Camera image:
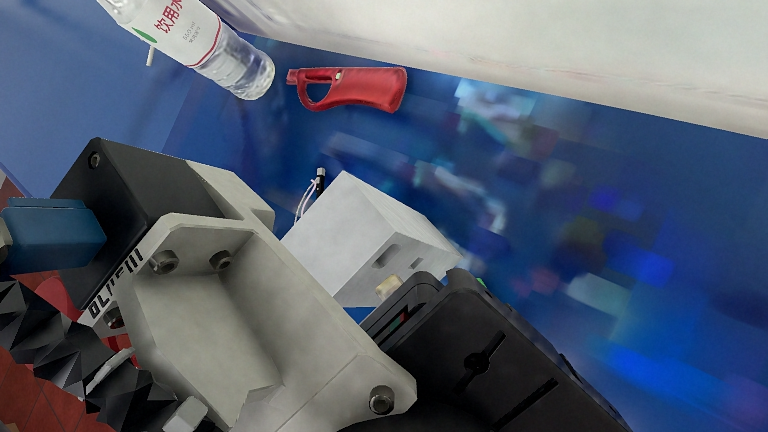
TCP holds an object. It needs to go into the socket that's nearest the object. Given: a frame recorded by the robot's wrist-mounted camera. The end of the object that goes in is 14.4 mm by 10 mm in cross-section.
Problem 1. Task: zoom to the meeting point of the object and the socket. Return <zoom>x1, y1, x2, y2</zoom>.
<zoom>320, 210, 430, 320</zoom>
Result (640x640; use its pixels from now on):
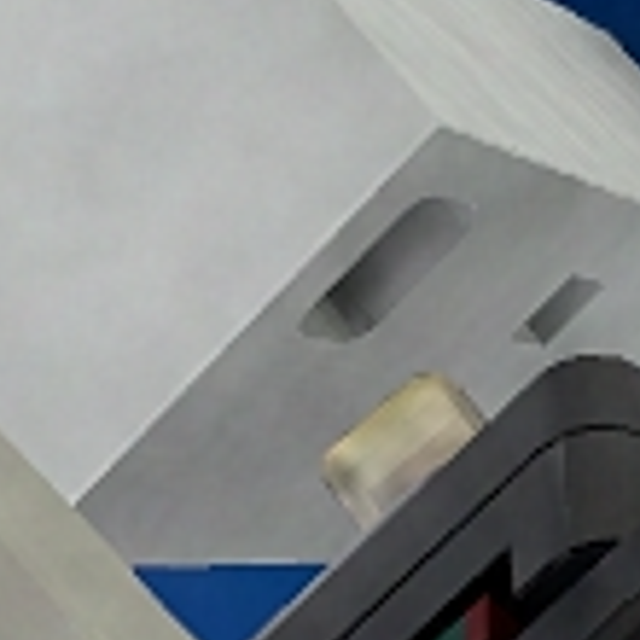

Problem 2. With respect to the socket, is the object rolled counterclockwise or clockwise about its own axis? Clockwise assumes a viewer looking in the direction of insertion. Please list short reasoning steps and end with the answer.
Across its leading end, its midline runs from (323, 467) to (439, 368)
Matched to the socket, that would run from (328, 468) to (434, 366)
So it's rolled about 10° clockwise
So: clockwise

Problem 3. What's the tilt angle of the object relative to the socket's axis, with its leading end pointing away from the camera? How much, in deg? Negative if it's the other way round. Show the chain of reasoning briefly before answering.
If it were straight, the object would be seen about 70° from end-on
It's seen about 71° from end-on
Its back end leans 71 - 70 = 1° away from the camera, so its leading end points towards the camera
So: -1

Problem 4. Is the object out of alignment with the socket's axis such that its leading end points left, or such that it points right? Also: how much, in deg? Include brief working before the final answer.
Leading end at (381, 418)
10 mm back along its center line: (445, 504)
If it were straight, that would be at (446, 502)
The difference has a component of 2.1 px left
At about 11.3 px/mm, that's 2.1 / 11.3 = 0.2 mm
Its back end leans asin(0.2 / 10) = 1° that way, so its leading end points right
So: right, 1°
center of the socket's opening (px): (389, 270)
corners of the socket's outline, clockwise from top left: (424, 190), (489, 211), (358, 345), (286, 332)
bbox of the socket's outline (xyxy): [286, 190, 489, 345]
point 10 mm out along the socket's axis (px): (453, 348)
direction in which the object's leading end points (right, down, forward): [-0.57, -0.69, 0.45]
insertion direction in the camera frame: [-0.58, -0.67, 0.46]
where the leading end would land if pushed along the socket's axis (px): (310, 327)
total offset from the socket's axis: 9.2 mm
